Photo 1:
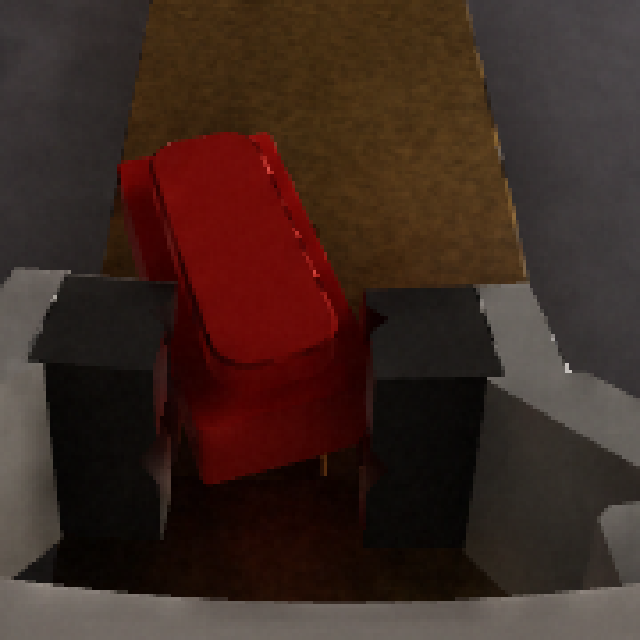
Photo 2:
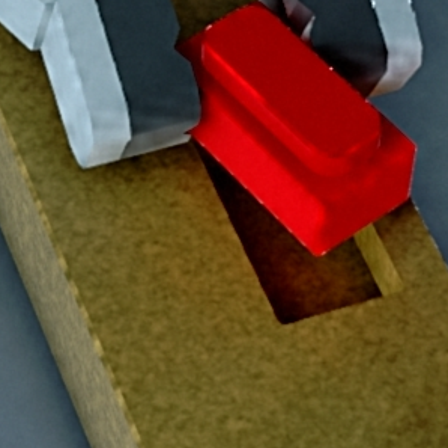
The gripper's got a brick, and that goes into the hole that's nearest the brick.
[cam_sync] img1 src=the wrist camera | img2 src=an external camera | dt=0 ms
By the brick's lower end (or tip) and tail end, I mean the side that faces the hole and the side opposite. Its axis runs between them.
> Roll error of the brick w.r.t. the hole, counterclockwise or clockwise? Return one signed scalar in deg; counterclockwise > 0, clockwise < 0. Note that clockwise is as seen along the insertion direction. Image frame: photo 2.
19
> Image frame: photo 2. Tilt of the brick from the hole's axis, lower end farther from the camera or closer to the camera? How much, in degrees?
1 degree closer
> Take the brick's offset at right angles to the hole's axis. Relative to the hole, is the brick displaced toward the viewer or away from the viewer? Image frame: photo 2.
Away from the viewer
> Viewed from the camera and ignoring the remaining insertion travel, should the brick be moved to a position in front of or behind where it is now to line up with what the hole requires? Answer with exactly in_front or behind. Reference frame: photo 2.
in_front
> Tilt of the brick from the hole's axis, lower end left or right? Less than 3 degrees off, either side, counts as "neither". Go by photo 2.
neither
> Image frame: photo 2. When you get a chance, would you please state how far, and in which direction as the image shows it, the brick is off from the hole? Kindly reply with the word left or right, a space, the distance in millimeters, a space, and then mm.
left 2 mm
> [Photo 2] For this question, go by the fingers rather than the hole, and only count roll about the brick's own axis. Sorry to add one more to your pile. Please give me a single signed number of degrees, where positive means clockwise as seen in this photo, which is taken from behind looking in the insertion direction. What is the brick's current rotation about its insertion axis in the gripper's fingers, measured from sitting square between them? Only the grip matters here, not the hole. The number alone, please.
-20
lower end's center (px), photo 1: (240, 327)
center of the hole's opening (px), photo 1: (238, 341)
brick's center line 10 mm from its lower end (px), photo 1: (237, 265)
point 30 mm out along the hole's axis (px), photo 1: (228, 142)
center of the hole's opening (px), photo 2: (295, 210)
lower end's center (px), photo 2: (284, 150)
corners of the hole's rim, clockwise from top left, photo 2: (189, 134), (310, 103), (405, 289), (280, 325)
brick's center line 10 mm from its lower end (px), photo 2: (289, 100)
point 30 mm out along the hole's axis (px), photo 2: (313, 59)
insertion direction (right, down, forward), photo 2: [-0.09, 0.55, 0.83]
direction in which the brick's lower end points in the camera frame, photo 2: [-0.08, 0.56, 0.82]
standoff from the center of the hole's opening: 0.008 m
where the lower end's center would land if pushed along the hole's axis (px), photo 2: (280, 189)
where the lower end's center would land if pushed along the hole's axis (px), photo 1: (242, 371)
